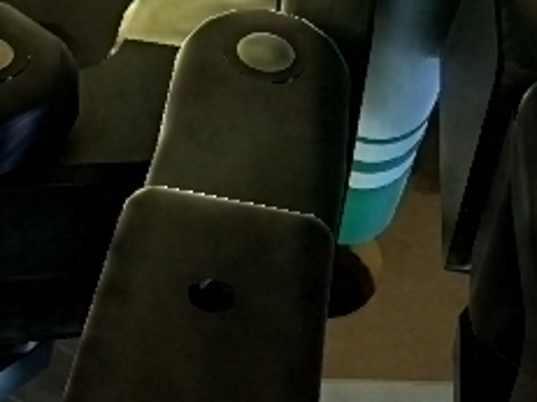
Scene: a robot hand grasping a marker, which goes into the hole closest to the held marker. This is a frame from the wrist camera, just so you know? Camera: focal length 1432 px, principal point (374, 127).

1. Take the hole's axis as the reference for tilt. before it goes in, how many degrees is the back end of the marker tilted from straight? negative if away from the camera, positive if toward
+4°

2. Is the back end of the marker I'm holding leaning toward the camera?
Yes.

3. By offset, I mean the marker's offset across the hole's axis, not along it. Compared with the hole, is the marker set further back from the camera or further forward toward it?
Further back

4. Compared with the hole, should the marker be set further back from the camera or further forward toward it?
Further forward

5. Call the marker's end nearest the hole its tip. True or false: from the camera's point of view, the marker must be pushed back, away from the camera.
False
